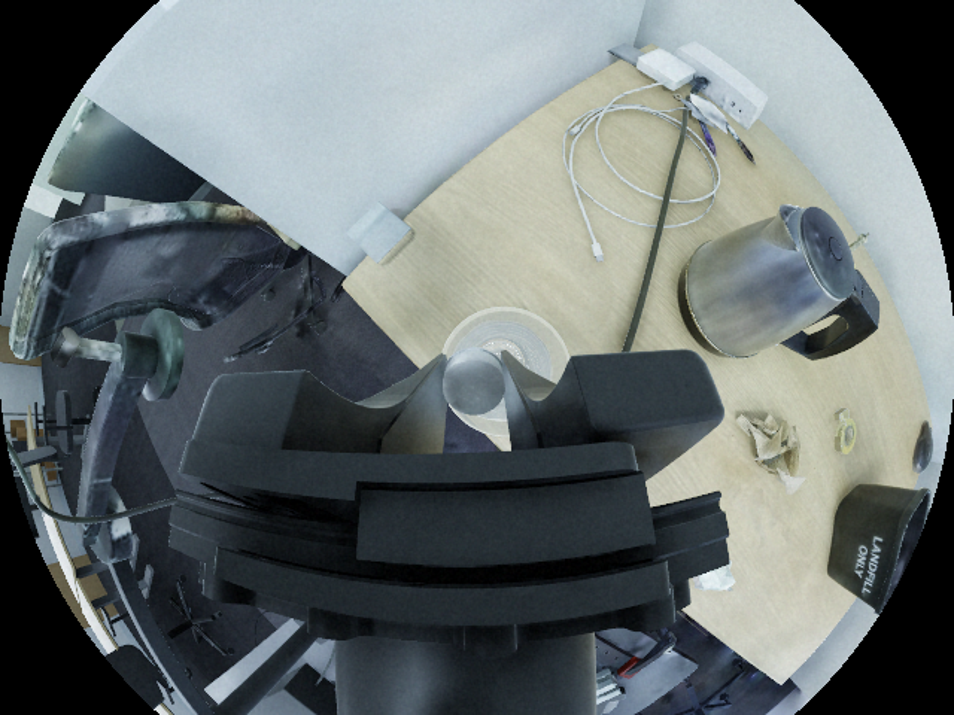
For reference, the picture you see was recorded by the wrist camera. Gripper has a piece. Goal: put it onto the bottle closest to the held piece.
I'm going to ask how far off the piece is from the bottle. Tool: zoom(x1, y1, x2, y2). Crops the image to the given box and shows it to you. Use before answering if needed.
zoom(380, 280, 540, 440)
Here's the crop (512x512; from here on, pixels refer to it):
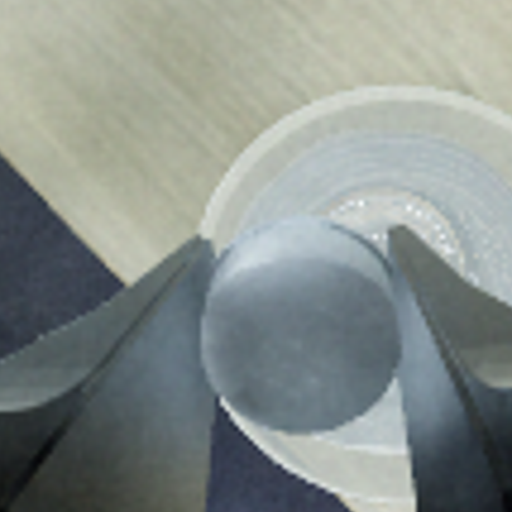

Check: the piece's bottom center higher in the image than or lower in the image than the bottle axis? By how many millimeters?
6.2 mm lower

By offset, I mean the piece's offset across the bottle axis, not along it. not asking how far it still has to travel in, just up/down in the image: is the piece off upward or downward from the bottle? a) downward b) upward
a

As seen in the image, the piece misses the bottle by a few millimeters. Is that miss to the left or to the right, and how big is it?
To the left, 10.4 mm

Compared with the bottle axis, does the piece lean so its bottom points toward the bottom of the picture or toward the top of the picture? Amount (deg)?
25° up

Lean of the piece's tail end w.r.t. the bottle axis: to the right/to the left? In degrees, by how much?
5° right
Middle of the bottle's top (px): [379, 271]
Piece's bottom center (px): [302, 312]
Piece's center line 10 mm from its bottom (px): [300, 342]
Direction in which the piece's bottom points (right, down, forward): [0.02, -0.35, 0.94]
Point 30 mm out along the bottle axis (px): [367, 254]
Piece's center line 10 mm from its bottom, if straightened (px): [293, 310]
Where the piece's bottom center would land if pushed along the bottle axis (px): [309, 314]
